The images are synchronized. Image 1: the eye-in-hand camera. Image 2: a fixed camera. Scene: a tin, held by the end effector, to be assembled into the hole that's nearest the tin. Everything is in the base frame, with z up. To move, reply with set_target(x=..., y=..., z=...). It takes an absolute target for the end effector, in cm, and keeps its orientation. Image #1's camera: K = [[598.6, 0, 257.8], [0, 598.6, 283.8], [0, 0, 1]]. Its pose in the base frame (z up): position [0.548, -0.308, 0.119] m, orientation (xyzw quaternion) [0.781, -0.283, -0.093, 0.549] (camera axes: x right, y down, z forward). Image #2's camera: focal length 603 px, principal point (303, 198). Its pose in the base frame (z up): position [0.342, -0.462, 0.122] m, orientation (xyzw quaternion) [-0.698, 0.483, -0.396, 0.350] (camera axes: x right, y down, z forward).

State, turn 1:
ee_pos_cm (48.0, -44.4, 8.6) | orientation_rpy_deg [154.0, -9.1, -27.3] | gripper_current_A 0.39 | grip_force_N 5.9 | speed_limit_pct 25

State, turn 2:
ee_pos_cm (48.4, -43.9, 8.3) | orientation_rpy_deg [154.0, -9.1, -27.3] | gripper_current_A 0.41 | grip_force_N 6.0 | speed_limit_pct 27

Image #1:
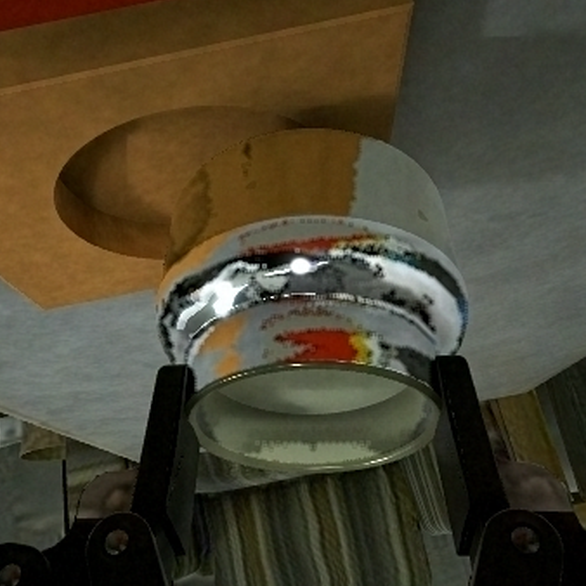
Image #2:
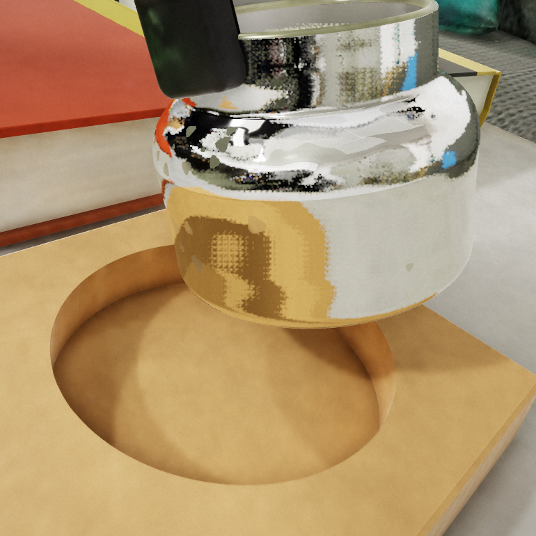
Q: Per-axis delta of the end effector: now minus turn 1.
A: (0.4, 0.5, -0.3)

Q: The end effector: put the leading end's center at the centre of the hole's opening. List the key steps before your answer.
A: Now at (48.4, -43.9, 8.3)
Move by (-2.6, 1.5, -1.7)
x: 48.4 - 2.6 = 45.8
y: -43.9 + 1.5 = -42.4
z: 8.3 - 1.7 = 6.6
Answer: set_target(x=45.8, y=-42.4, z=6.6)

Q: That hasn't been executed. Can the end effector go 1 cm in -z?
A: set_target(x=48.4, y=-43.9, z=7.3)
